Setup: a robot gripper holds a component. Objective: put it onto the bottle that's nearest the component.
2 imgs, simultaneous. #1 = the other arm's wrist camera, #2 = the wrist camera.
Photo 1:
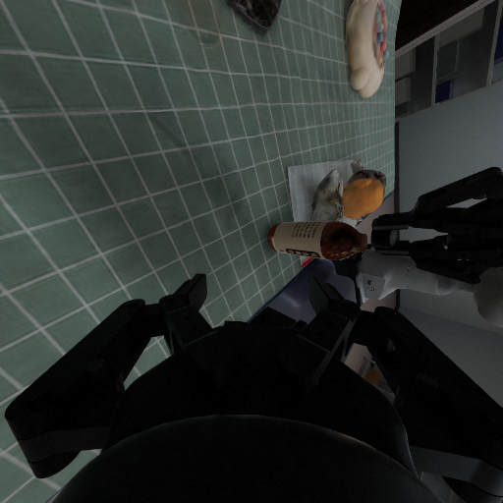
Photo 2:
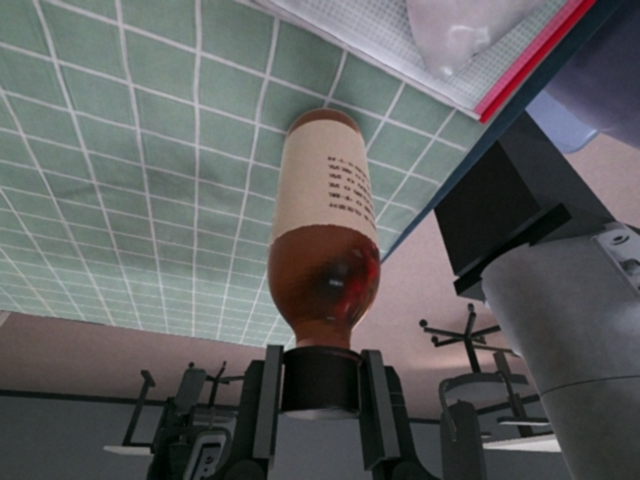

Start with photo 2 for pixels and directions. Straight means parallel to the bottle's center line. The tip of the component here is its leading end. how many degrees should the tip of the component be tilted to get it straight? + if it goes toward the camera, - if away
-2°
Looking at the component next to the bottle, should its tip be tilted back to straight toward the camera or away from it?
Its tip should be tilted back away from the camera.
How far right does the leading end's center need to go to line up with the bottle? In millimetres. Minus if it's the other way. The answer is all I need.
1
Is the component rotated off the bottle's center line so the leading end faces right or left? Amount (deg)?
right, 1°
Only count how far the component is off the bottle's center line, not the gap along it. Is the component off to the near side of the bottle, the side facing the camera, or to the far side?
near
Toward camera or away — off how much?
15 mm toward the camera.
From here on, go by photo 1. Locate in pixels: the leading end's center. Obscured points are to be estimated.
[375, 235]
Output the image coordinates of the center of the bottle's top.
[364, 242]
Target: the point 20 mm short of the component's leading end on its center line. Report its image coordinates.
[392, 236]
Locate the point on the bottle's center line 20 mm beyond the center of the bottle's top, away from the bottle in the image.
[380, 243]
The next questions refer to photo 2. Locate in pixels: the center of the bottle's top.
[323, 347]
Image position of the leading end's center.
[321, 358]
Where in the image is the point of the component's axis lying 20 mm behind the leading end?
[320, 412]
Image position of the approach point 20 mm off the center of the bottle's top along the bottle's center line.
[322, 393]
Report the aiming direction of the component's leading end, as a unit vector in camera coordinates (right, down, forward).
[0.02, -0.80, 0.60]
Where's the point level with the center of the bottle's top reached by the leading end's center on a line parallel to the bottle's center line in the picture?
[322, 335]
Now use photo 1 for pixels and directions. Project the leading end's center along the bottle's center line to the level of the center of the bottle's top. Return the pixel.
[367, 235]
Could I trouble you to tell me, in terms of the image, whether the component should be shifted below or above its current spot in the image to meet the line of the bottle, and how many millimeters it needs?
Below, 11 mm
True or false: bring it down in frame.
True
